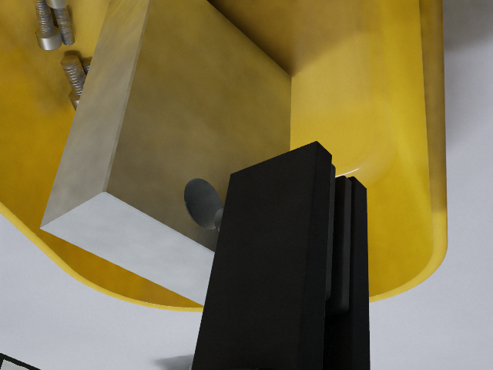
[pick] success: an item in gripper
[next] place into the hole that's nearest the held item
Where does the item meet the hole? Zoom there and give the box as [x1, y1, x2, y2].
[130, 160, 280, 310]
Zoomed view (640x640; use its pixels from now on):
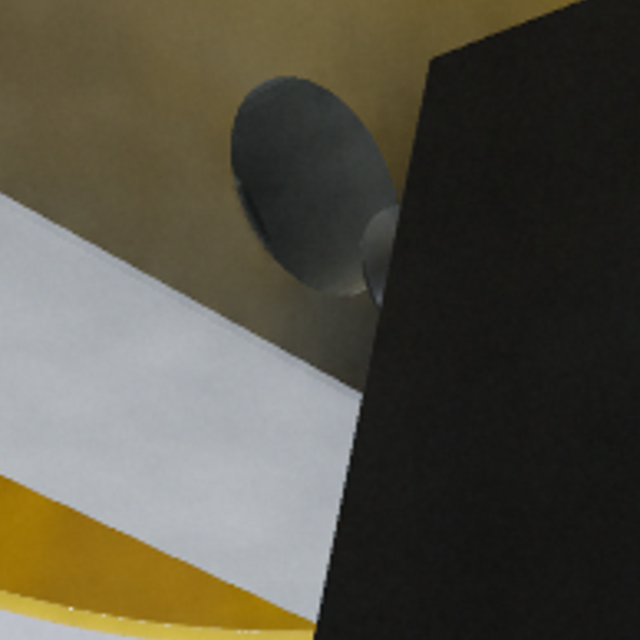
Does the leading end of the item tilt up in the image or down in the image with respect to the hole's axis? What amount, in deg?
0°
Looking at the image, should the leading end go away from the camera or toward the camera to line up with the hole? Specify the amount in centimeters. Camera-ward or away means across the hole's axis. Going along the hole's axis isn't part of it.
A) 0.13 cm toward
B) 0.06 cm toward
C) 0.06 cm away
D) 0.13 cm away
A
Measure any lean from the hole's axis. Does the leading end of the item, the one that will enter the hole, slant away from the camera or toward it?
toward
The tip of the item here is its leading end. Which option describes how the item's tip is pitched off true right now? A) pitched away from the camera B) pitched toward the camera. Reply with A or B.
B
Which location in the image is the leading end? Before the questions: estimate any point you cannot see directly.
(403, 280)
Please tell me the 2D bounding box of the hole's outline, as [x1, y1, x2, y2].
[230, 76, 398, 294]
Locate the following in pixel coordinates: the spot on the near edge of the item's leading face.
(366, 298)
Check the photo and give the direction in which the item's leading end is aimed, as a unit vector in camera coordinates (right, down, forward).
[-0.77, 0.37, 0.51]
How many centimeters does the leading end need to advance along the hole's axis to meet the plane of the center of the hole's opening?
0.24 cm
